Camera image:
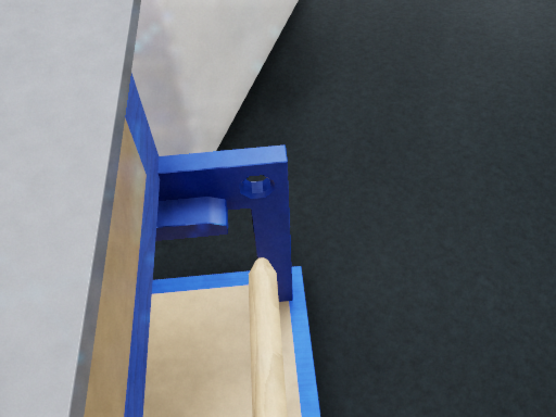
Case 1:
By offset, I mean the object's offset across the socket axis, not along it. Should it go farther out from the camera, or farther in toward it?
Farther out from the camera, 6.2 mm.
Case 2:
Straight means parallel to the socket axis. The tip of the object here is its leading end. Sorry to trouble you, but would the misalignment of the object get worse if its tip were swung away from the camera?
Yes
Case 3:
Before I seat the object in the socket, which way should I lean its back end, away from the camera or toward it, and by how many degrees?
Away from the camera, by 8 degrees.
